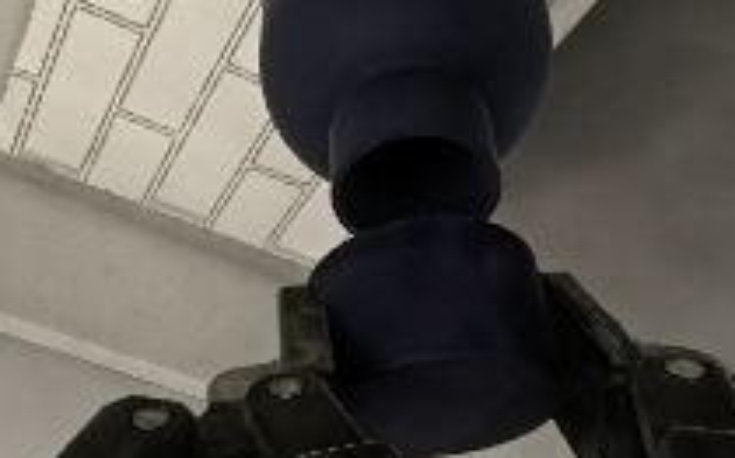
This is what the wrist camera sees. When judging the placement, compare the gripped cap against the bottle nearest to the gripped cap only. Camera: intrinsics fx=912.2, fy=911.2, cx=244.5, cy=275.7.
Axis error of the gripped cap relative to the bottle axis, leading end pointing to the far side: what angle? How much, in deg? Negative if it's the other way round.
-10
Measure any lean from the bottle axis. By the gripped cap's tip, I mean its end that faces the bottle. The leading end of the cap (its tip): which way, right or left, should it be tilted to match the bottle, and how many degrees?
Right, 3°
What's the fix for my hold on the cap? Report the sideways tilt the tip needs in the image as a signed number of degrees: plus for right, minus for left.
3°
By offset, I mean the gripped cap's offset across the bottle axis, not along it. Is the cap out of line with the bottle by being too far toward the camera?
Yes
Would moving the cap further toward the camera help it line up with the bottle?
No
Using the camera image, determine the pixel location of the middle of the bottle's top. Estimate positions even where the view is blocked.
(414, 194)
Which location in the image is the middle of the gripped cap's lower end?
(418, 280)
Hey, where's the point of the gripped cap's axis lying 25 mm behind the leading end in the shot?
(438, 402)
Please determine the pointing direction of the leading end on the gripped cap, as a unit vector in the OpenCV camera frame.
[-0.04, -0.84, 0.54]
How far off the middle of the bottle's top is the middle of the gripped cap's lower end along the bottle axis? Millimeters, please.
32 mm
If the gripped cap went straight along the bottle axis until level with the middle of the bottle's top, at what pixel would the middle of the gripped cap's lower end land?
(407, 167)
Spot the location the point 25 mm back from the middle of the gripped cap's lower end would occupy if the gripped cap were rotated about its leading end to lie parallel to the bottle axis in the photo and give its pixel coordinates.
(428, 391)
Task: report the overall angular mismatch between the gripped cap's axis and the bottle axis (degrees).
10°
